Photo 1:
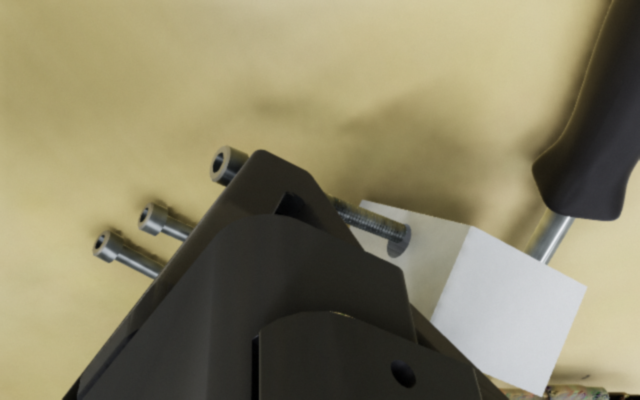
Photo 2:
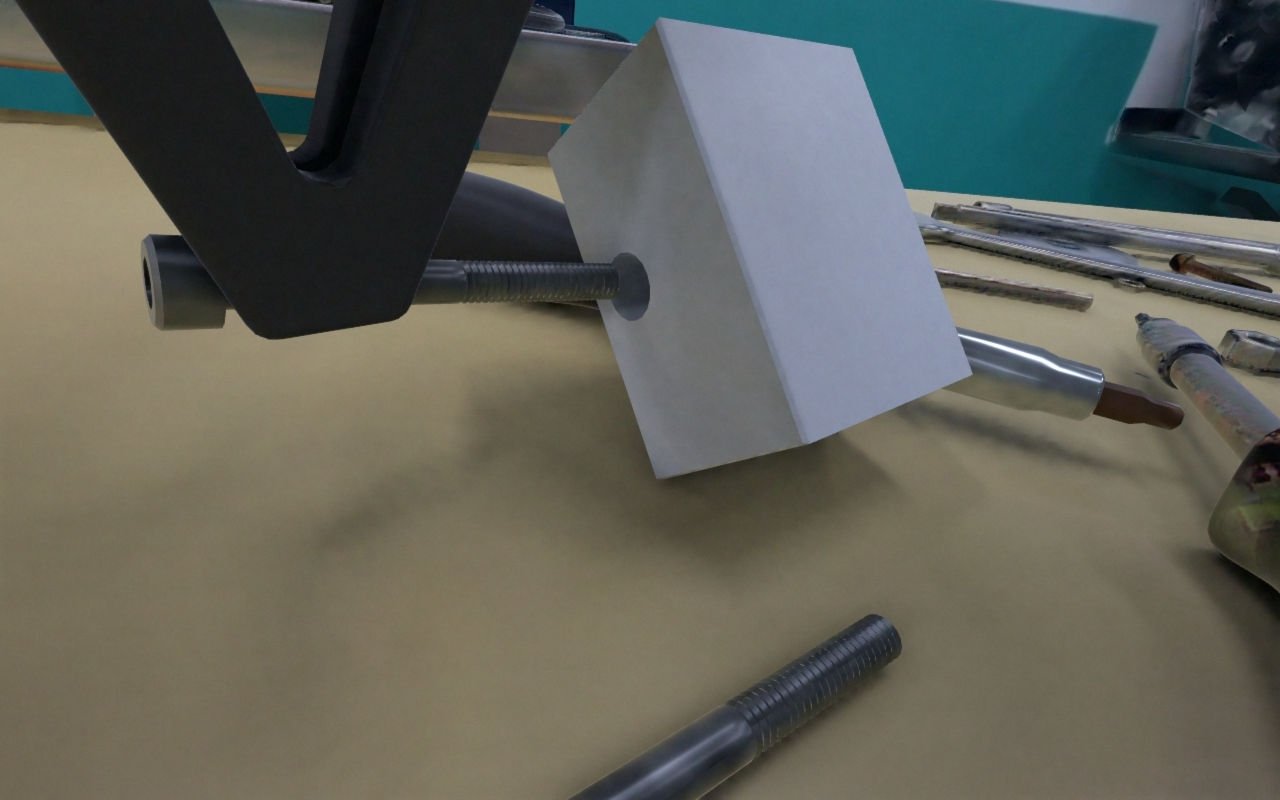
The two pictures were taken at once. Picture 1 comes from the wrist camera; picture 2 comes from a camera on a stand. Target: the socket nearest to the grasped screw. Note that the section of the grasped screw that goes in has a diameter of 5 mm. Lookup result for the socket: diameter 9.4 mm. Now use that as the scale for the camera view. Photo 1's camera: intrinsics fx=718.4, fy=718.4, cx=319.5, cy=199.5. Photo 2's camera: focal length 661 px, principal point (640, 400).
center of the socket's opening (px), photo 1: (398, 240)
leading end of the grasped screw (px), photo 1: (401, 233)
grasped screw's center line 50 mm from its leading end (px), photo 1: (225, 165)
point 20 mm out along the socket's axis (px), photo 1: (334, 209)
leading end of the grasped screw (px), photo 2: (610, 281)
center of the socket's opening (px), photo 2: (628, 287)
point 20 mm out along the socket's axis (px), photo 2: (496, 307)
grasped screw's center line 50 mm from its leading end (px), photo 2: (171, 283)
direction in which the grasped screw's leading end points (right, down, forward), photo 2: [0.75, -0.12, 0.65]
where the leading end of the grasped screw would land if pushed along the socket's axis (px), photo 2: (618, 280)
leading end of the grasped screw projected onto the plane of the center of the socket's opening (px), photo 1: (405, 235)
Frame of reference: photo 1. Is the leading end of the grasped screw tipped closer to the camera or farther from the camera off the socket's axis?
farther
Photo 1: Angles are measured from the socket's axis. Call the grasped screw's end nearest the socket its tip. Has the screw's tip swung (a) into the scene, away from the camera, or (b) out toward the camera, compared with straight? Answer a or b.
a
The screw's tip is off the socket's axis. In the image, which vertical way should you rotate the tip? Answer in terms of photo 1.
Down
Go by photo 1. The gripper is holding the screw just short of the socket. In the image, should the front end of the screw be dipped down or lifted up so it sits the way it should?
down
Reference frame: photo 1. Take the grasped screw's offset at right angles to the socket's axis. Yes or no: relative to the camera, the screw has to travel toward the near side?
No
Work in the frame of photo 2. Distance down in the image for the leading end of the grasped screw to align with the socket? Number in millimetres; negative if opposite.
1
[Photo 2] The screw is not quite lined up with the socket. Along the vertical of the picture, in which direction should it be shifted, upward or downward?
Downward
